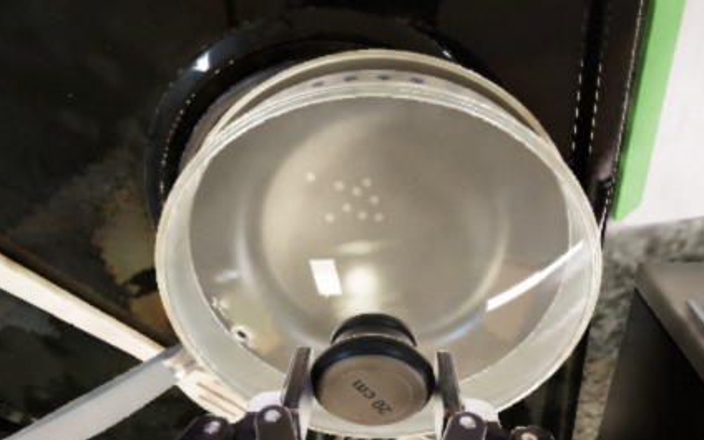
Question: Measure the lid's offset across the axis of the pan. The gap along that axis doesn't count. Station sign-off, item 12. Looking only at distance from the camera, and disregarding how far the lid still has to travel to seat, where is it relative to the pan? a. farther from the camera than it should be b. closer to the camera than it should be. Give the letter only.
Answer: b

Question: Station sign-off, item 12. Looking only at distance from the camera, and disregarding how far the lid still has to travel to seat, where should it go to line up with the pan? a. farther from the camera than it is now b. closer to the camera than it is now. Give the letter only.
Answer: a

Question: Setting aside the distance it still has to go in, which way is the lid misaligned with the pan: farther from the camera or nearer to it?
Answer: Nearer

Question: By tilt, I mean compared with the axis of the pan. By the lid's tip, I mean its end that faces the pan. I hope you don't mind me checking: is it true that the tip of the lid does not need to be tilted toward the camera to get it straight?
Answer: Yes

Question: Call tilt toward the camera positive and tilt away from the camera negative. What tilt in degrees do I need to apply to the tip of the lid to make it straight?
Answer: -3°
